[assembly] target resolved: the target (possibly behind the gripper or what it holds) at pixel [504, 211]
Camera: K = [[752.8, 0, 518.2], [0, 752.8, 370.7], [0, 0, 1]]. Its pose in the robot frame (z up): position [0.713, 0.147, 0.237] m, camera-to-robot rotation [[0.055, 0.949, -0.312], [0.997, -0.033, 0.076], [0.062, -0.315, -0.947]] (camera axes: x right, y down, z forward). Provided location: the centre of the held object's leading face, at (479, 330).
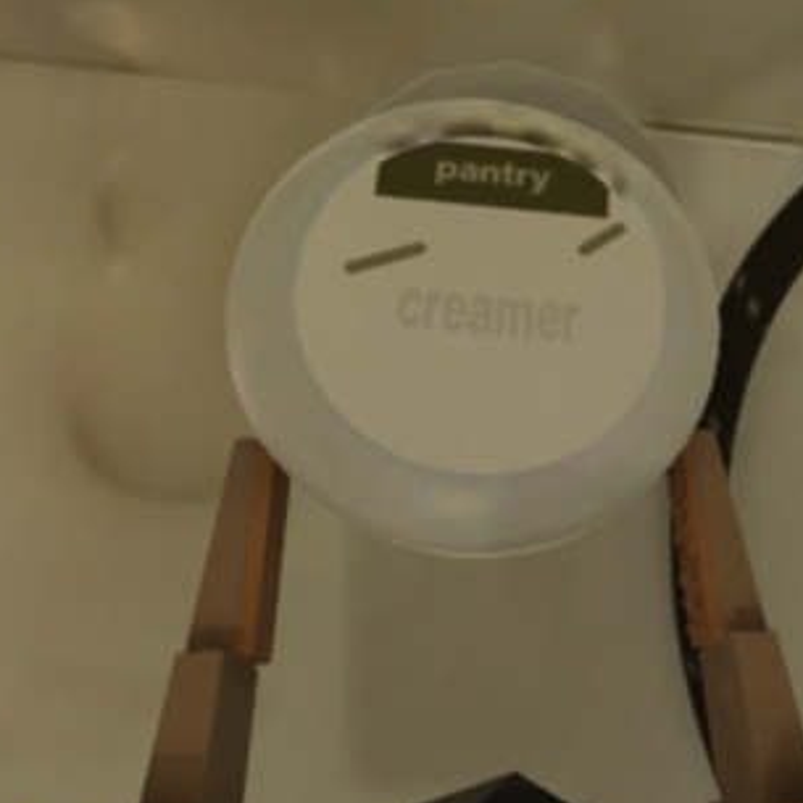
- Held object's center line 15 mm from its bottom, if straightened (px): (481, 300)

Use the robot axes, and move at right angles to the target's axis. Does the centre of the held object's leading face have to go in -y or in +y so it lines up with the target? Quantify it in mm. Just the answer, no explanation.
+y, 6.6 mm

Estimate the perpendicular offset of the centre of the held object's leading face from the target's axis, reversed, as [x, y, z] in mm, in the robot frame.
[-30.5, 6.6, 0.0]
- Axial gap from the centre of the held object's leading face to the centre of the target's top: 6.5 mm

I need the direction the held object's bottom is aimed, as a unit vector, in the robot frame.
[-0.01, 0.00, -1.00]
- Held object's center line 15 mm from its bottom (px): (481, 301)
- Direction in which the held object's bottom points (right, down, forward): [-0.06, 0.30, 0.95]
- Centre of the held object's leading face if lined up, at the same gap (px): (505, 196)

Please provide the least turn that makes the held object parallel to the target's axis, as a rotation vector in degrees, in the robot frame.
[0, -1, 0]
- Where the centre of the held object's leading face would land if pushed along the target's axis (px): (479, 342)

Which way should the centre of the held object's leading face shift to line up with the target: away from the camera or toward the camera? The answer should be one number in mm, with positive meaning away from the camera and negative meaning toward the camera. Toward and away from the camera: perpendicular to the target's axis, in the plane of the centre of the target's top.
31.0

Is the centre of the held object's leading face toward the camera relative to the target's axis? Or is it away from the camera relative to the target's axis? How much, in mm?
Toward, 31.0 mm
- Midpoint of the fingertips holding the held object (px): (479, 452)
